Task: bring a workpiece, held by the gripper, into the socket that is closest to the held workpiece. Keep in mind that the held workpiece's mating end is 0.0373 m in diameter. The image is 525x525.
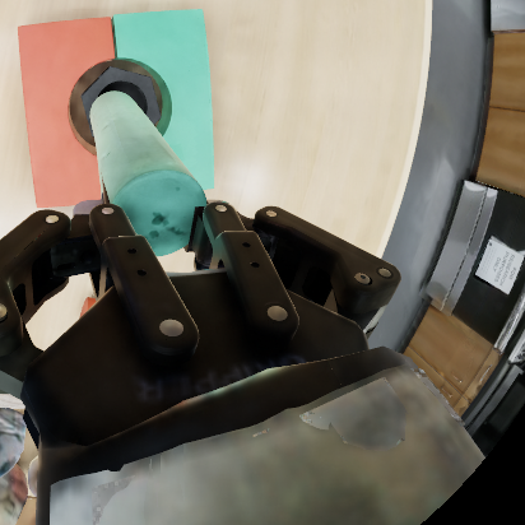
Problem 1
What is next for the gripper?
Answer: Tilt the workpiece's tail end 9° up in the image, pivoting on its leading end. Move the workpiece 6.9 mm right and 5.2 mm up in the image. Then slide it straight in.

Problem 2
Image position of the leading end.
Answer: [114, 114]

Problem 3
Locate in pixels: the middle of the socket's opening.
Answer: [121, 106]

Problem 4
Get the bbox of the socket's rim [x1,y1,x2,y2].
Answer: [95, 80, 147, 132]

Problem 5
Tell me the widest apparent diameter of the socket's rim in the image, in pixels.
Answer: 52 px

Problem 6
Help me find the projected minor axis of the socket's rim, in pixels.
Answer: 51 px

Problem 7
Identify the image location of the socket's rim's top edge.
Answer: [122, 80]

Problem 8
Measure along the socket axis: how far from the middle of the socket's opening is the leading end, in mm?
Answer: Unclear when looking along the axis: probably 0 to 19 mm. A look from the side would settle it.

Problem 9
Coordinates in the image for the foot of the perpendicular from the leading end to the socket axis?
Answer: [123, 107]

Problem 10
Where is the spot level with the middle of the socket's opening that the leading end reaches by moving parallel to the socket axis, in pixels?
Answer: [113, 113]

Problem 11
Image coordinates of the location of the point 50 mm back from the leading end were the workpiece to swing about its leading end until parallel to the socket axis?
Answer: [120, 122]
